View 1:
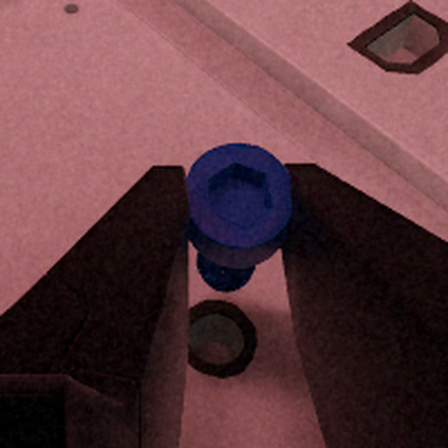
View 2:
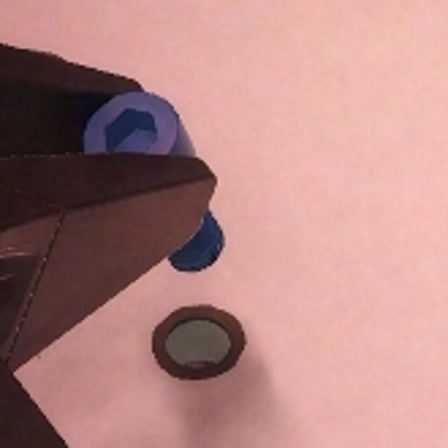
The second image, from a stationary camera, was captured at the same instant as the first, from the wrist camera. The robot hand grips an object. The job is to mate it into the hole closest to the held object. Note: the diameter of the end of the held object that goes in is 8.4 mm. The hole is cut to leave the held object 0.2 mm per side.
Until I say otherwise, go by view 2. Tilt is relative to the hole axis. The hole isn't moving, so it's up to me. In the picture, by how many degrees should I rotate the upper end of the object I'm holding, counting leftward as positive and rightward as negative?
-16°
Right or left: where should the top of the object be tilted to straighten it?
right
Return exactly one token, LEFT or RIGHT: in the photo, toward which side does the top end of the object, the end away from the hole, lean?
LEFT
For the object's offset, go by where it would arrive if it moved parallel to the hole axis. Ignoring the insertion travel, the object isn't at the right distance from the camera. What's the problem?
It's too far from the camera.
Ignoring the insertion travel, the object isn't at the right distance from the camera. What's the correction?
Bring it closer to the camera.
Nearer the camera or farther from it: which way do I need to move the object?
Nearer the camera.
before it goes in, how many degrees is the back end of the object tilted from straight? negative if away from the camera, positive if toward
+6°
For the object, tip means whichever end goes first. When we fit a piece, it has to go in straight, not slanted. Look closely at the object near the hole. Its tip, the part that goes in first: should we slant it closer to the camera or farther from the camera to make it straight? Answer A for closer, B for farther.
A
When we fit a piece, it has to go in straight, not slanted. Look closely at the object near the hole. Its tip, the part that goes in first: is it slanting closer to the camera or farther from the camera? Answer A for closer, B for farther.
B
